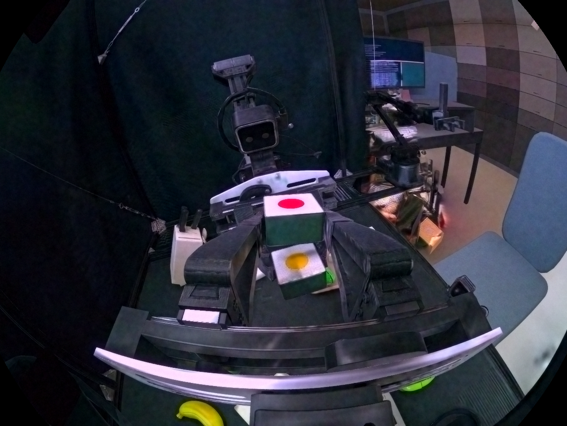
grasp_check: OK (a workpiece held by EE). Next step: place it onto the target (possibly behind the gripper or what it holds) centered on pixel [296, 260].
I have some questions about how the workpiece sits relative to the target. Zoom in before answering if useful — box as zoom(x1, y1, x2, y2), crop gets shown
zoom(240, 170, 390, 320)
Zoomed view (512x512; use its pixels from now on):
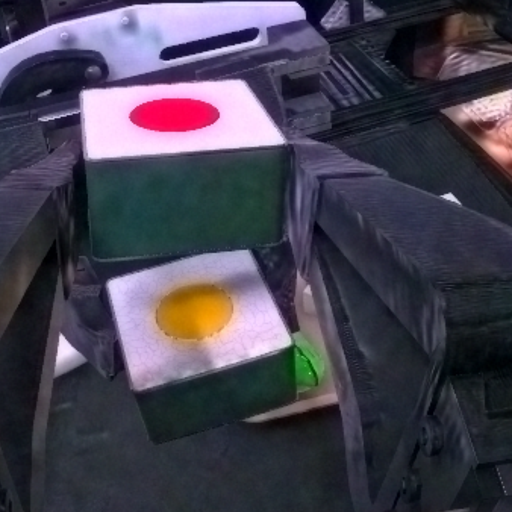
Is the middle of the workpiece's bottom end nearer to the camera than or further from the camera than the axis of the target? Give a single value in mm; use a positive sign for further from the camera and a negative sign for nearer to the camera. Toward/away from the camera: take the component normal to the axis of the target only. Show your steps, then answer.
Lower end at x=176, y=209, target at x=193, y=310
Gap along the axis ≈ 27.7 mm
Pushed straight on, it lands at x=193, y=298
Its miss has a component of 11.1 px further from the camera
Scale that way ≈ 3.04 px/mm
Offset = 11.1 / 3.04 = 3.7 mm
Final answer: 3.7
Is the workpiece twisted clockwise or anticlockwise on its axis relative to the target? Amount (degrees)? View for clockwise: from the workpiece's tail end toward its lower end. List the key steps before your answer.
Across its lower end, its midline runs from x=88, y=216 to x=262, y=201
Matched to the target, that would run from x=89, y=220 to x=260, y=198
So it's rolled about 5° clockwise
Final answer: 5 degrees clockwise
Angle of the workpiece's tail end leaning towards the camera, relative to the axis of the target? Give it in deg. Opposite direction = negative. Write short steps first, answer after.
If it were straight, the workpiece would be seen about 51° from end-on
It's seen about 61° from end-on
Its tail end leans 61 - 51 = 10° further from the camera, so its lower end points nearer to the camera
Final answer: -10
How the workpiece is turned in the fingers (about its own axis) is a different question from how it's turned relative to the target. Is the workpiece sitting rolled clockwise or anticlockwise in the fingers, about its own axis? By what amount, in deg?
7 degrees anticlockwise
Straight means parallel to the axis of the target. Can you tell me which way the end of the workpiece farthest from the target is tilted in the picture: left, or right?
Right
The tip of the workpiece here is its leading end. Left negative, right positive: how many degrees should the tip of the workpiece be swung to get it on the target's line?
9°
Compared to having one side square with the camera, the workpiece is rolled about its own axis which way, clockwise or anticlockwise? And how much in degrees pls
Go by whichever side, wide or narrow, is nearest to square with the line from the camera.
8 degrees anticlockwise
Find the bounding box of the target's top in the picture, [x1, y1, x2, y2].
[102, 238, 299, 394]
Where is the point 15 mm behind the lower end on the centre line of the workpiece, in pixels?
x=175, y=145
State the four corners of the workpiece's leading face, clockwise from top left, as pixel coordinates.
x=85, y=177, x=242, y=164, x=285, y=247, x=92, y=265
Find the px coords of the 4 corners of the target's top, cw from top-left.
x=102, y=277, x=246, y=238, x=299, y=345, x=130, y=394
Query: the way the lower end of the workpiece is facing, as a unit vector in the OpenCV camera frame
[0.03, 0.91, 0.41]
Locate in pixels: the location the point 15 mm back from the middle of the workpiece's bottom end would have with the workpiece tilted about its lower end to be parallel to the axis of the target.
x=165, y=152
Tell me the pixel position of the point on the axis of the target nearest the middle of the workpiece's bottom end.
x=176, y=220
